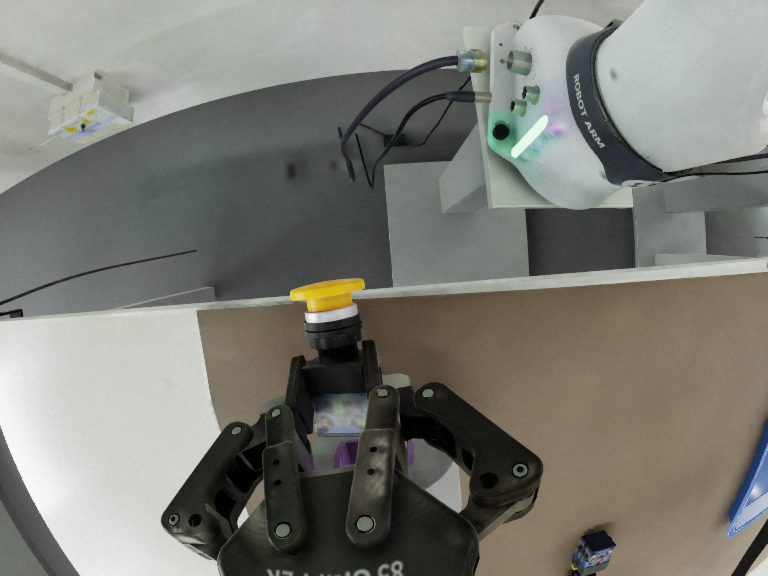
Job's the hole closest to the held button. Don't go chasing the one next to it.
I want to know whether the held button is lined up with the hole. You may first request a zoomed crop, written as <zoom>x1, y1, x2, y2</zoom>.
<zoom>210, 180, 510, 480</zoom>
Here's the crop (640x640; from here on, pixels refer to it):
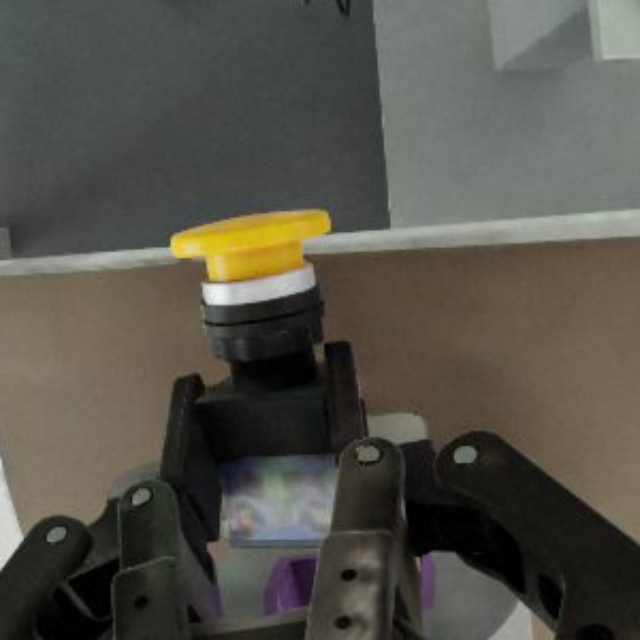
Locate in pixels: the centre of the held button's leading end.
(304, 521)
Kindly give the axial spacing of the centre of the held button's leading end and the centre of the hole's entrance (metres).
0.0208 m
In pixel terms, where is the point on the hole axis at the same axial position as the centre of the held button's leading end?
(334, 515)
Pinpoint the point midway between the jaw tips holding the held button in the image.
(271, 386)
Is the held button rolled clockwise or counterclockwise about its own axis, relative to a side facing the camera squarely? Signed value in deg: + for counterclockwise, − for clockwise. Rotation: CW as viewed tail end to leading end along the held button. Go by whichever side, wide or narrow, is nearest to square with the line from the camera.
-22
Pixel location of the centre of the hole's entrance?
(349, 581)
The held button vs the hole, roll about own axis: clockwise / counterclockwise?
Clockwise
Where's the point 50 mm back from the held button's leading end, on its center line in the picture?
(267, 334)
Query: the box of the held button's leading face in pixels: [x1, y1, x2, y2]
[221, 495, 380, 547]
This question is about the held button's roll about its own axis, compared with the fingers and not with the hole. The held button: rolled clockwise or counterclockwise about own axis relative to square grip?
Clockwise
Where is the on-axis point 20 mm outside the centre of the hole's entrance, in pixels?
(335, 518)
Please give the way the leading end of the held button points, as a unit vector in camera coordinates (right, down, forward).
[0.15, 0.99, 0.08]
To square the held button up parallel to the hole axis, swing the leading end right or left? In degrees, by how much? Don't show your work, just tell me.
Right, 1°
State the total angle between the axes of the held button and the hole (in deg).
2°
